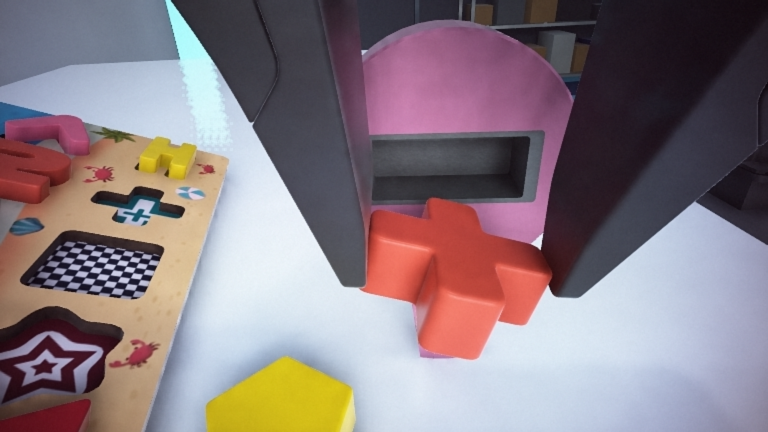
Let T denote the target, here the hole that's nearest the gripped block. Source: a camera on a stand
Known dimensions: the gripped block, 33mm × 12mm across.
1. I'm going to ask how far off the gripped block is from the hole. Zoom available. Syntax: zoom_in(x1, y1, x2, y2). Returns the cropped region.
zoom_in(270, 70, 590, 390)
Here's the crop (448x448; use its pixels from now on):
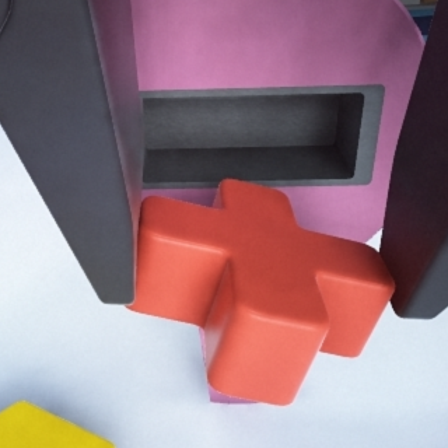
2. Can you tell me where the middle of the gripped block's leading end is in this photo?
(242, 215)
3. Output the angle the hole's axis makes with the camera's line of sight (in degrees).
23.5
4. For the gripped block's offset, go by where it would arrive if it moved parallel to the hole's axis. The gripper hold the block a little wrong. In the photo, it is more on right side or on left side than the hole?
Left side
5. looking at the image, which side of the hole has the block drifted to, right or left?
left
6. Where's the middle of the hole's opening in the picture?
(248, 139)
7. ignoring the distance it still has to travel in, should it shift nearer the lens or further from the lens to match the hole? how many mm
nearer the lens, 7.7 mm
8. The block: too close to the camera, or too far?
Too far
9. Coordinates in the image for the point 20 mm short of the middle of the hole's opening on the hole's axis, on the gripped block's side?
(263, 196)
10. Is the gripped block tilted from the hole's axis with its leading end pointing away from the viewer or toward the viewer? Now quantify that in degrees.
1.1° away
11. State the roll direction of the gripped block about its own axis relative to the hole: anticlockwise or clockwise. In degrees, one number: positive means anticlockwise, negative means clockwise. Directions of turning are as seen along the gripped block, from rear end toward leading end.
-15.6
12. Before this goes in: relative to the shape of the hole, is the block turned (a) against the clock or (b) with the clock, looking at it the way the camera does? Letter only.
b
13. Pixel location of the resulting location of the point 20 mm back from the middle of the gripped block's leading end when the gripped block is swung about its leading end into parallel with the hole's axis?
(256, 294)
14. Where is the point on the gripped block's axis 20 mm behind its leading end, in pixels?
(255, 292)
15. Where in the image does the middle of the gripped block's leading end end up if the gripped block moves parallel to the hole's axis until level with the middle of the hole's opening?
(236, 184)
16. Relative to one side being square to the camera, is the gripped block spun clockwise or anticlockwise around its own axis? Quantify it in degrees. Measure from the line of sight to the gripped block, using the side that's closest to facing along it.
26.0° clockwise
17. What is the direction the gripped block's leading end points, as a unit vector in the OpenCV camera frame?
[0.04, -0.47, 0.88]
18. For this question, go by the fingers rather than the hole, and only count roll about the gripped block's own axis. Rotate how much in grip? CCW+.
+11.3°
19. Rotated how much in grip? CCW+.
-11.3°
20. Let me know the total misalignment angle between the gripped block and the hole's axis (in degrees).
1.1
